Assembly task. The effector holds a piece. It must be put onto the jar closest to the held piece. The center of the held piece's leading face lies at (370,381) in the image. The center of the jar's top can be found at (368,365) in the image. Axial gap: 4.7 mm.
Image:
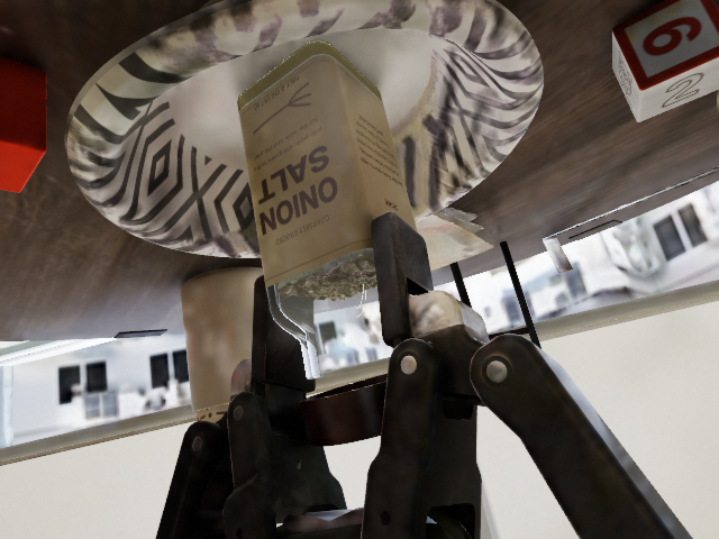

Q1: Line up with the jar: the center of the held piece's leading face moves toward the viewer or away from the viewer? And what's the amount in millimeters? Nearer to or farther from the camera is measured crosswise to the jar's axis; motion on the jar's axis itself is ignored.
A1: Hard to tell from this view: probably between 16.0 mm toward and 12.0 mm away. A closer look or another angle would help.
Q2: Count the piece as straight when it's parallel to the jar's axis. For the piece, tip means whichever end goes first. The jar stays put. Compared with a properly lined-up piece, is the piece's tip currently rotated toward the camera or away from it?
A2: The tip is rotated 4° toward the camera.
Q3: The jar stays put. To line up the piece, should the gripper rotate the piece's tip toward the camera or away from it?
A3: Rotate the tip 4° away from the camera.
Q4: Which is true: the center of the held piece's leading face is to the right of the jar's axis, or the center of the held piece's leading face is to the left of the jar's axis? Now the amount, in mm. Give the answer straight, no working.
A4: 0.2 mm left
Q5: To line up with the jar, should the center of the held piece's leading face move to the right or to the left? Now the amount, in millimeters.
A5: 0.2 mm right
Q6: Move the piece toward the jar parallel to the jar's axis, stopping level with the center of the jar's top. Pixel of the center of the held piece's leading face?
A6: (367,365)
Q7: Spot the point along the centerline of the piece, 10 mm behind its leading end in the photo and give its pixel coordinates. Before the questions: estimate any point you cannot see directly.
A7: (379,414)
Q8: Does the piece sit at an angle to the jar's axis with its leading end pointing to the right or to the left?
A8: Left
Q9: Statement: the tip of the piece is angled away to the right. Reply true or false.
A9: false
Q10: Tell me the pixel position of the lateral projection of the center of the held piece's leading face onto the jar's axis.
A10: (371,381)
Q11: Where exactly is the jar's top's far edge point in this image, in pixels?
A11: (368,368)
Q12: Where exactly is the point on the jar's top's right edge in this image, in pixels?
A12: (428,352)
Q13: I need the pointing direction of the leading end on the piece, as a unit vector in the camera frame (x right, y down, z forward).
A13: [-0.26, -0.94, 0.20]
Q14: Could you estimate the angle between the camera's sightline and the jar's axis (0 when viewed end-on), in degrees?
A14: 87
